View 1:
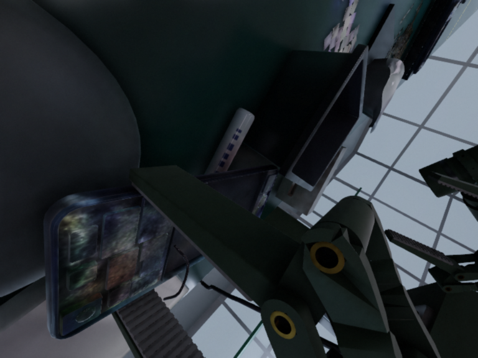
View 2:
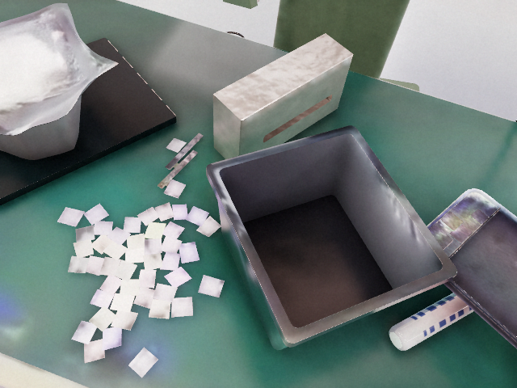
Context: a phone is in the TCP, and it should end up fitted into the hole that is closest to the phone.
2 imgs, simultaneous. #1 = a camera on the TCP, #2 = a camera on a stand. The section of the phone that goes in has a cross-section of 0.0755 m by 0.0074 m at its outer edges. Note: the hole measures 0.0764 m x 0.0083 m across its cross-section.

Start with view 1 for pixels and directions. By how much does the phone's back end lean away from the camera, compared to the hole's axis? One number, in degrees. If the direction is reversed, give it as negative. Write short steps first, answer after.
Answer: If it were straight, the phone would be seen about 32° from end-on
It's seen about 32° from end-on
Its back end leans 32 - 32 = 0°
=> 0
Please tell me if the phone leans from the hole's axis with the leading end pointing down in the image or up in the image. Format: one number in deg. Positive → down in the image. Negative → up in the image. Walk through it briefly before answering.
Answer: Leading end at [264, 198]
50 mm back along its center line: [235, 209]
If it were straight, that would be at [234, 208]
The difference has a component of 1.0 px down in the image
At about 1.2 px/mm, that's 1.0 / 1.2 = 0.8 mm
Its back end leans asin(0.8 / 50) = 1° that way, so its leading end points up in the image
=> -1
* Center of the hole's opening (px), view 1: [299, 175]
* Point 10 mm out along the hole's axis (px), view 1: [296, 175]
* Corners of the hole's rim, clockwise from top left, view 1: [307, 151], [312, 153], [291, 197], [287, 194]
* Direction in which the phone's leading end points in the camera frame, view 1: [0.59, -0.12, 0.80]
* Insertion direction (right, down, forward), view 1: [0.60, -0.11, 0.80]
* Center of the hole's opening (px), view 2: [298, 117]
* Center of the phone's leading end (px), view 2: [439, 214]
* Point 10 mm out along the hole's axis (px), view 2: [307, 125]
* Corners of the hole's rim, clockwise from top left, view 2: [263, 136], [332, 93], [330, 100], [262, 143]
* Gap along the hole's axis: 132.4 mm
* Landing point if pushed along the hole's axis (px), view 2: [305, 100]
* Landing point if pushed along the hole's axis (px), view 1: [308, 182]
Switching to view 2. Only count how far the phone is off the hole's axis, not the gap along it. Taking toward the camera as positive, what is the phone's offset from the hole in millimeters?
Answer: 11.5 mm
